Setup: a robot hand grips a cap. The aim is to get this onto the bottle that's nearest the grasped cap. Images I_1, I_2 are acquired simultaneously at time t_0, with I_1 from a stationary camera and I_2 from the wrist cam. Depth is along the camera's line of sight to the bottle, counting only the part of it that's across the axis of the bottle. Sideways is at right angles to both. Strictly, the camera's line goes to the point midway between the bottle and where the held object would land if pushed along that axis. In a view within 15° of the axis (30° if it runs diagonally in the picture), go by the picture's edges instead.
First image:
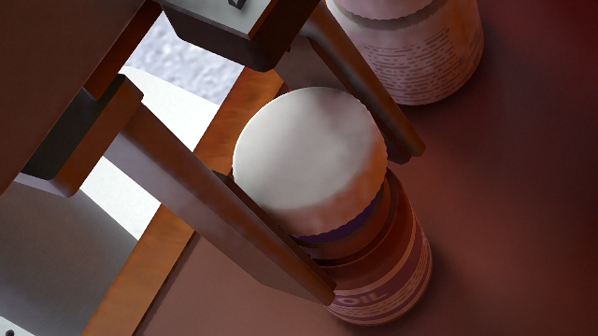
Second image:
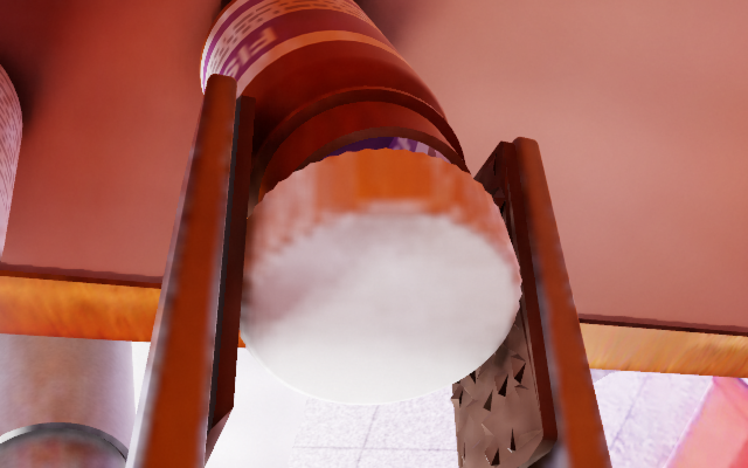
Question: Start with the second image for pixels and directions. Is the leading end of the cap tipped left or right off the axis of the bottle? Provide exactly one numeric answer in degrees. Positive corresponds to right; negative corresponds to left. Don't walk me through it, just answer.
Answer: 12

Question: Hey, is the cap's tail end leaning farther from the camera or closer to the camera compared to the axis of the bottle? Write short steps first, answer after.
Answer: If it were straight, the cap would be seen about 36° from end-on
It's seen about 42° from end-on
Its tail end leans 42 - 36 = 6° farther from the camera, so its leading end points closer to the camera
So: farther

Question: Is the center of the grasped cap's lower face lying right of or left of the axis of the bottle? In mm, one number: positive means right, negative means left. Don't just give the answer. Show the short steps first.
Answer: Leading end at (372, 260), bottle at (376, 226)
Gap along the axis ≈ 7.0 mm
Pushed straight on, it lands at (359, 234)
Its miss has a component of 18.0 px left
Scale that way ≈ 7.0 px/mm
Offset = 18.0 / 7.0 = 2.6 mm
So: -2.6

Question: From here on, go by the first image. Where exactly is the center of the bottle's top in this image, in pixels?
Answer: (323, 189)

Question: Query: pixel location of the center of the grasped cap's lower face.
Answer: (315, 170)

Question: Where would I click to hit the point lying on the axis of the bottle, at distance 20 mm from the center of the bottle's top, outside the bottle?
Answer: (304, 160)

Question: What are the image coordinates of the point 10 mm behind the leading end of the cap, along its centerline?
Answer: (302, 149)

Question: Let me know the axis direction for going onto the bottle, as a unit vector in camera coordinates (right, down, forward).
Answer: [0.24, 0.36, 0.90]

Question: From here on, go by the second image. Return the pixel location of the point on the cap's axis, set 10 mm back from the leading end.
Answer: (381, 312)

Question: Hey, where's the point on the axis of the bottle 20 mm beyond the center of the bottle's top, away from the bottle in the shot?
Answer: (418, 306)

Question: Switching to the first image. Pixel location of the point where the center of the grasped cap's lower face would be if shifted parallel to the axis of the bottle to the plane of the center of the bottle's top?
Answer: (322, 180)
